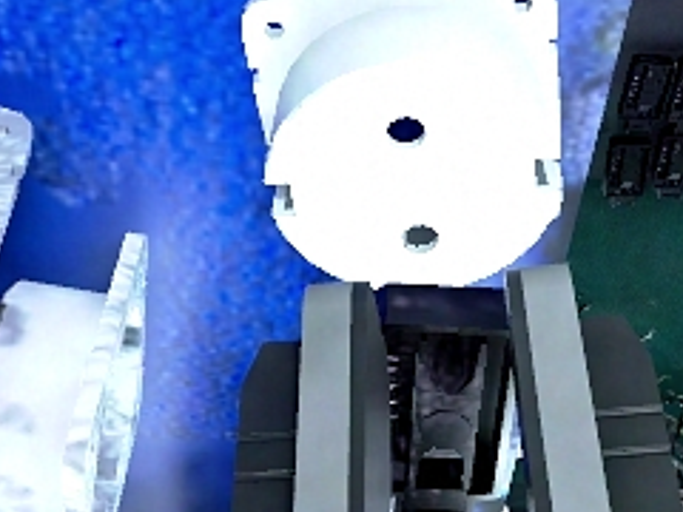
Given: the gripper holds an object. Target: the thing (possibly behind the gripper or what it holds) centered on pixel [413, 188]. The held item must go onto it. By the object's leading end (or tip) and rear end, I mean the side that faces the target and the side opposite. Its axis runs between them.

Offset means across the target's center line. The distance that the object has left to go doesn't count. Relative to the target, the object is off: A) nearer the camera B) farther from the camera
B
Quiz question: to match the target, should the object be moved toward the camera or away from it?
Toward it
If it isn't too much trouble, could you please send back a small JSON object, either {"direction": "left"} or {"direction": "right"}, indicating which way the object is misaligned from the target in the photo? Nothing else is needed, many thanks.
{"direction": "right"}
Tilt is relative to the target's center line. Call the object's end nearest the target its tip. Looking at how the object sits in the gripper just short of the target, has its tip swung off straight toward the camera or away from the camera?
Its tip has swung 5° away from the camera.
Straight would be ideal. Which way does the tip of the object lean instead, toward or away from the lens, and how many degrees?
Away from the lens, 5°
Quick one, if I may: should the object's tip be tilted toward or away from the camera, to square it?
Toward
